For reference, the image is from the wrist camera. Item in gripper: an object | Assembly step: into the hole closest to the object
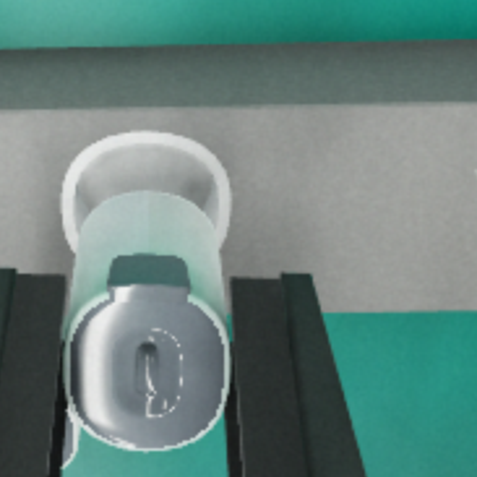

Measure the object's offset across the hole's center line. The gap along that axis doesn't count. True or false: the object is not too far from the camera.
False

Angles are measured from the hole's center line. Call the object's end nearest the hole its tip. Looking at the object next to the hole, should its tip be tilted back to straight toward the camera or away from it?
Its tip should be tilted back toward the camera.

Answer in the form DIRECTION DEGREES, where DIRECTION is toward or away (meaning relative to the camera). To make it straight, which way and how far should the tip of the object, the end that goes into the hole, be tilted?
toward 12
